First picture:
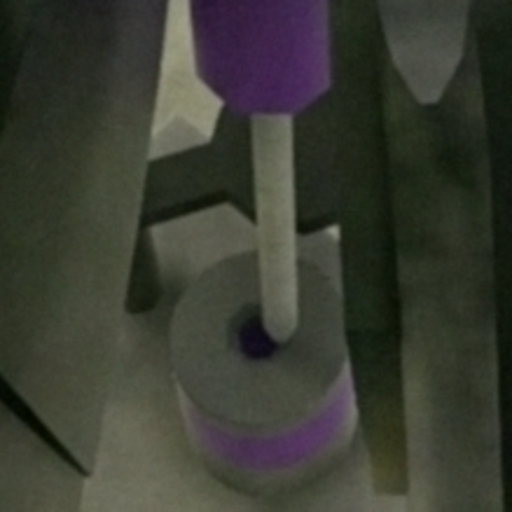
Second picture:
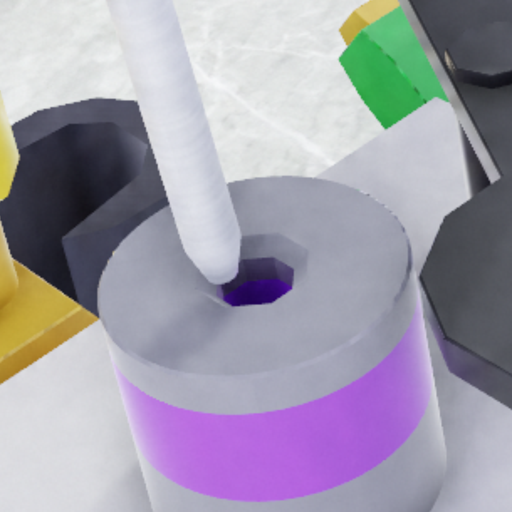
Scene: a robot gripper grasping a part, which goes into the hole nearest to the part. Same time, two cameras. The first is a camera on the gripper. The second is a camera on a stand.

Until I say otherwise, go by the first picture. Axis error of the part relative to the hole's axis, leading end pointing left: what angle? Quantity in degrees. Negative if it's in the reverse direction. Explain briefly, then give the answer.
Leading end at (280, 334)
50 mm back along its center line: (272, 150)
If it were straight, that would be at (251, 138)
The difference has a component of 18.6 px right
At about 7.69 px/mm, that's 18.6 / 7.69 = 2.4 mm
Its top leans asin(2.4 / 50) = 3° that way, so its leading end points left
Answer: 3
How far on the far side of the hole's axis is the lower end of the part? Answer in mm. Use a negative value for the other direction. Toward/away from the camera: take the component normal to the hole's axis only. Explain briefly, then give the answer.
The first picture: leading end at (280, 334), hole at (258, 332)
The second picture: leading end at (222, 275), hole at (252, 269)
Let g be the gap along the axis, d the offset away from the first picture's camera, and s the offset to the right in the first picture
s ≈ 3.3 mm
In the first picture it looks -0.9 mm out along the axis: 0.48 g + 0.88 d - 0.01 s = -0.9
In the second picture it looks 0.0 mm out along the axis: 0.79 g - 0.06 d - 0.61 s = 0.0
Solving: g = 2.4 mm, d = -2.3 mm
Answer: -2.3
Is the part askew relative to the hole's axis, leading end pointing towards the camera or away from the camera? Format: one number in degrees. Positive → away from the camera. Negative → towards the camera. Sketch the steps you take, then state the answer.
If it were straight, the part would be seen about 28° from end-on
It's seen about 26° from end-on
Its top leans 28 - 26 = 2° towards the camera, so its leading end points away from the camera
Answer: 2
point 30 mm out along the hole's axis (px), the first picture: (240, 223)
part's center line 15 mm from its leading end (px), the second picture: (181, 139)
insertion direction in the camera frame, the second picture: [0.20, 0.85, 0.48]
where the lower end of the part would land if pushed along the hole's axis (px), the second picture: (227, 297)
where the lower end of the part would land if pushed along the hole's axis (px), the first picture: (282, 342)
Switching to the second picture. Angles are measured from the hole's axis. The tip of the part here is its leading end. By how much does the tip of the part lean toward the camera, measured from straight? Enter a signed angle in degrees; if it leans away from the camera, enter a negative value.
-2°
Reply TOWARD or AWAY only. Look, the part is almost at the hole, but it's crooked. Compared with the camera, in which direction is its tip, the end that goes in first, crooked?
AWAY
